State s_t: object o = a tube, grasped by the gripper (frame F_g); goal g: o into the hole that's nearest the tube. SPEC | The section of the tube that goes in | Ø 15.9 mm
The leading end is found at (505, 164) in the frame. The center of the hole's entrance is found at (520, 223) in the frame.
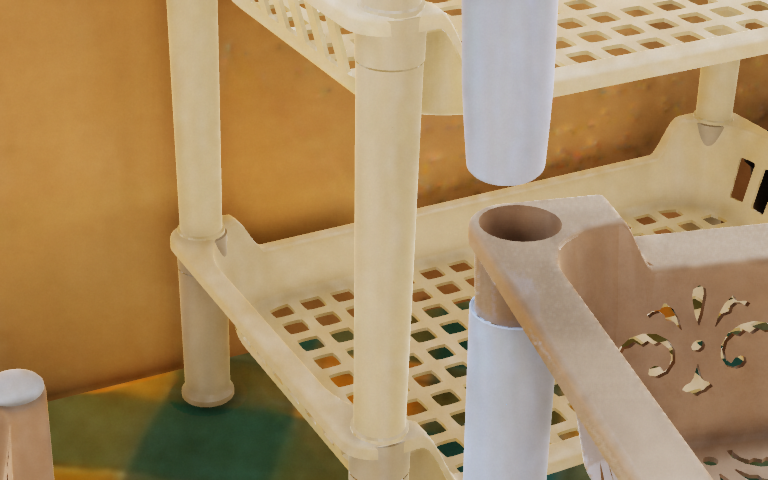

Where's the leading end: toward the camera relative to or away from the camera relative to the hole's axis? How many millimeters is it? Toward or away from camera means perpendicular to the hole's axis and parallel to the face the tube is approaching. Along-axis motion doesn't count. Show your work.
Leading end at (505, 164), hole at (520, 223)
Gap along the axis ≈ 13.2 mm
Pushed straight in, it lands at (502, 226)
Its miss has a component of 3.9 px toward the camera
Scale that way ≈ 2.26 px/mm
Offset = 3.9 / 2.26 = 1.7 mm
Answer: Toward, 1.7 mm

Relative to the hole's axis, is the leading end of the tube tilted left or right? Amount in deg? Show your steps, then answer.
Leading end at (505, 164)
30 mm back along its center line: (509, 25)
If it were straight, that would be at (514, 14)
The difference has a component of 4.3 px left
At about 5.55 px/mm, that's 4.3 / 5.55 = 0.8 mm
Its back end leans asin(0.8 / 30) = 2° that way, so its leading end points right
Answer: Right, 2°

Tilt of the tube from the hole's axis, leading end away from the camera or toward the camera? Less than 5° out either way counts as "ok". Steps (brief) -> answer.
If it were straight, the tube would be seen about 66° from end-on
It's seen about 56° from end-on
Its back end leans 66 - 56 = 10° toward the camera, so its leading end points away from the camera
Answer: Away

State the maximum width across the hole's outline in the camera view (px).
84 px

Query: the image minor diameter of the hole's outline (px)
37 px

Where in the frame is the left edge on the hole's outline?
(478, 220)

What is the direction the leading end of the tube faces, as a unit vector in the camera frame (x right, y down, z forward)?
[0.03, 0.80, 0.60]
